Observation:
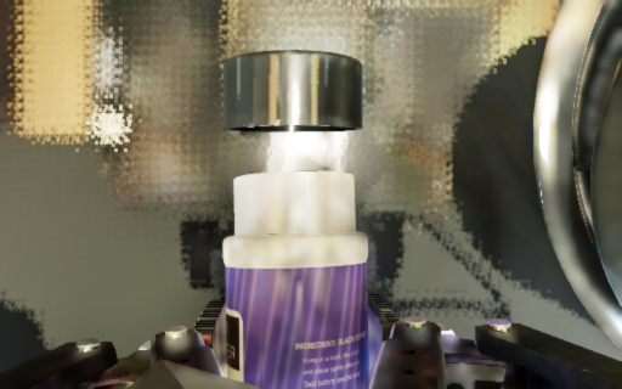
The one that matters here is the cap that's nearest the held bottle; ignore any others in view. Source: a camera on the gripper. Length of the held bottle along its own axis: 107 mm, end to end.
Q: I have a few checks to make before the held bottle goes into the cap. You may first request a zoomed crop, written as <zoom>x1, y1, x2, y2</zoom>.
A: <zoom>110, 19, 480, 389</zoom>
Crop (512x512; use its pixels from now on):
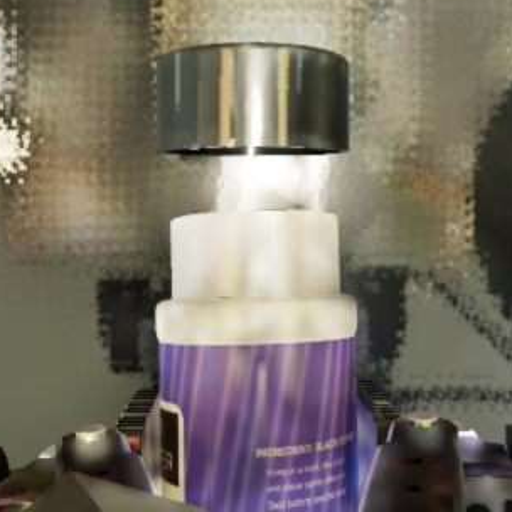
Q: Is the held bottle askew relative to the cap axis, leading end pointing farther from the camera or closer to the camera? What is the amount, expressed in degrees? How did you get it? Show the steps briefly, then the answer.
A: If it were straight, the held bottle would be seen about 93° from end-on
It's seen about 84° from end-on
Its rear end leans 93 - 84 = 9° closer to the camera, so its leading end points farther from the camera
=> 9 degrees farther
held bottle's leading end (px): (254, 219)
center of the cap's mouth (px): (253, 152)
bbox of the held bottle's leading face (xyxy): [170, 208, 337, 228]
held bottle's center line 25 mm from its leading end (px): (257, 328)
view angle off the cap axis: 87 degrees
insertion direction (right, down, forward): [0.00, -1.00, -0.09]
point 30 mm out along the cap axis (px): (254, 280)
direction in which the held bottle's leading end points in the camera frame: [-0.03, -1.00, 0.08]
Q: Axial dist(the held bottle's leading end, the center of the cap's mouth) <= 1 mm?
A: no
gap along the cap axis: 15.6 mm
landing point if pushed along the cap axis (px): (254, 151)
